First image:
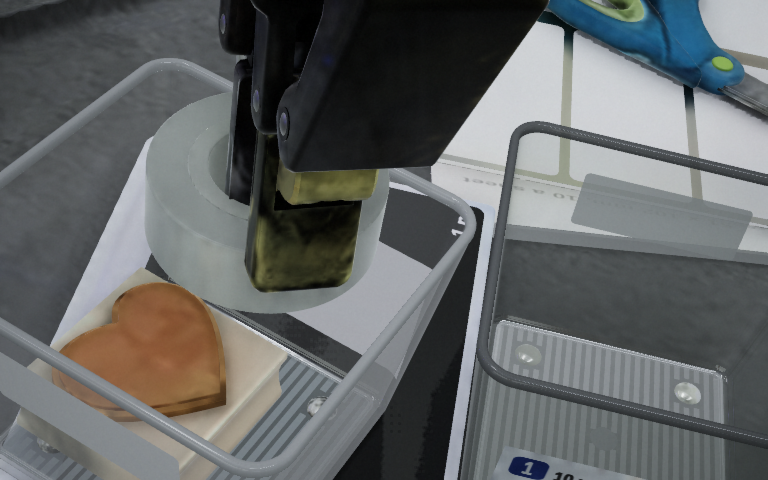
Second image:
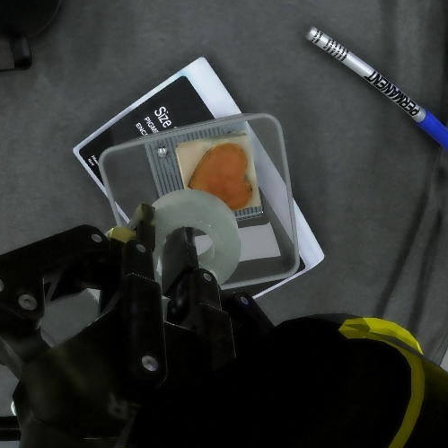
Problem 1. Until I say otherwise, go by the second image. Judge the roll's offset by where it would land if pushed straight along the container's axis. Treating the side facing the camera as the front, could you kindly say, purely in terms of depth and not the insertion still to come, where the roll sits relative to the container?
Behind it

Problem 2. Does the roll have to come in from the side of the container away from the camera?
Yes

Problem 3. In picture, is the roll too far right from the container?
No
